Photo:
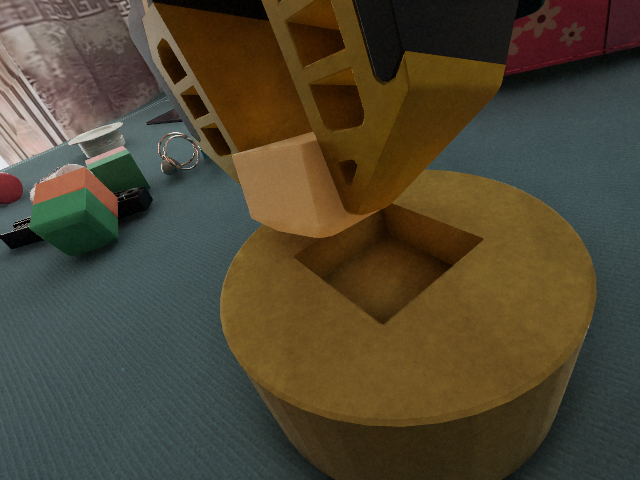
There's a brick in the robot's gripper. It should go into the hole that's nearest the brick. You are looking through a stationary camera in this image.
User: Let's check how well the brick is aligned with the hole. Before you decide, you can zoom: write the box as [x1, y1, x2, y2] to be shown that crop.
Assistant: [150, 70, 540, 460]
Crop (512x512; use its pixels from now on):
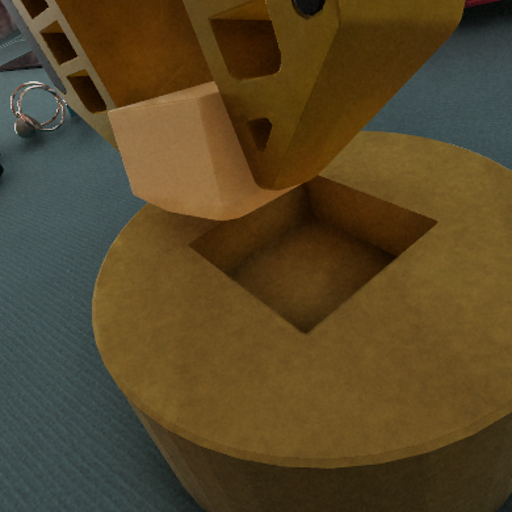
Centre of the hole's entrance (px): (304, 234)
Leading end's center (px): (233, 194)
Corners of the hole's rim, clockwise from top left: (186, 244), (303, 169), (439, 221), (305, 335)
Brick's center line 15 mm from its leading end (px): (218, 130)
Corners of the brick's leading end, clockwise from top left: (152, 211), (235, 172), (318, 177), (231, 226)
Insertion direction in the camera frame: [0.23, 0.78, 0.58]
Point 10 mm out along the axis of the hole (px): (298, 195)
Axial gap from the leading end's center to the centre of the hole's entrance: 6 mm
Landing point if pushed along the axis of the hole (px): (239, 214)

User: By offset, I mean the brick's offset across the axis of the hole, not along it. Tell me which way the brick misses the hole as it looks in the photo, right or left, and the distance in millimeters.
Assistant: Left, 13 millimeters

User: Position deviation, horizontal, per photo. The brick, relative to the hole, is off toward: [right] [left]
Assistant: Left

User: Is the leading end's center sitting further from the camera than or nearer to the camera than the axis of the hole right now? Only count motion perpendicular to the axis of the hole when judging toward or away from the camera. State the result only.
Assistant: Further

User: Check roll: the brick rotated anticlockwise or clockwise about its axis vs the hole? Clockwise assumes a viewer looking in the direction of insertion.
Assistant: Anticlockwise

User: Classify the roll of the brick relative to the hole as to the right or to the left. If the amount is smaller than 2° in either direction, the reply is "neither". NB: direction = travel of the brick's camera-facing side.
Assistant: Right

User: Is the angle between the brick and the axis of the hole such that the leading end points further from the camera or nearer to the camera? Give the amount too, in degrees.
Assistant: Nearer, 15°

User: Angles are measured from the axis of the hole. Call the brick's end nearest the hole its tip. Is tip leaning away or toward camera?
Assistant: toward

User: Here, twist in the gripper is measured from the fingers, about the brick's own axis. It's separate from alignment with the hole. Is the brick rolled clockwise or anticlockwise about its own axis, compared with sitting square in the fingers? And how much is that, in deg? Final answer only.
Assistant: 0°
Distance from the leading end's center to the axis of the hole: 18 mm
